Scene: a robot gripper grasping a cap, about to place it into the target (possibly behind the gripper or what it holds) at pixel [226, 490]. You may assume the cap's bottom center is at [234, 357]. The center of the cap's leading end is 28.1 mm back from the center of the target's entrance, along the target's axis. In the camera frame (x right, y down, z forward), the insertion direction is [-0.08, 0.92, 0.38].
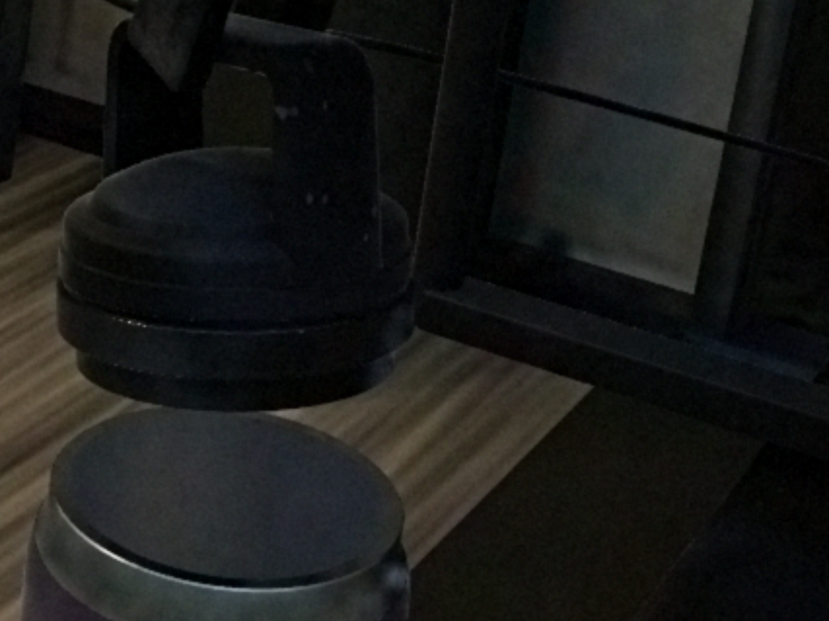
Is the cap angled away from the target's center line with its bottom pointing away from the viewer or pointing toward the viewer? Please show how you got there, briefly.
If it were straight, the cap would be seen about 63° from end-on
It's seen about 72° from end-on
Its tail end leans 72 - 63 = 9° away from the viewer, so its bottom points toward the viewer
Final answer: Toward
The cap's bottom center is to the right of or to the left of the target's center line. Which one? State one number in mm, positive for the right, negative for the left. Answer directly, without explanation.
-1.9
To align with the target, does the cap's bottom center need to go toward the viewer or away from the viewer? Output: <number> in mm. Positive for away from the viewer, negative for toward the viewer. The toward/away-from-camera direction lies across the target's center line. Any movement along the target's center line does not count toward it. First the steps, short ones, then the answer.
Bottom at [234, 357], target at [226, 490]
Gap along the axis ≈ 28.1 mm
Pushed straight in, it lands at [221, 469]
Its miss has a component of 19.8 px away from the viewer
Scale that way ≈ 2.27 px/mm
Offset = 19.8 / 2.27 = 8.7 mm
Final answer: -8.7
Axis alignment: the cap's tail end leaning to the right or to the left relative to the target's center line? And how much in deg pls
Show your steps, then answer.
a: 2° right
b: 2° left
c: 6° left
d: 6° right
Bottom at [234, 357]
50 mm back along its center line: [234, 133]
If it were straight, that would be at [260, 144]
The difference has a component of 26.8 px to the left
At about 4.75 px/mm, that's 26.8 / 4.75 = 5.6 mm
Its tail end leans asin(5.6 / 50) = 6° that way, so its bottom points to the right
Final answer: c
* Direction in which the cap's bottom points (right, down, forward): [0.01, 0.97, 0.24]
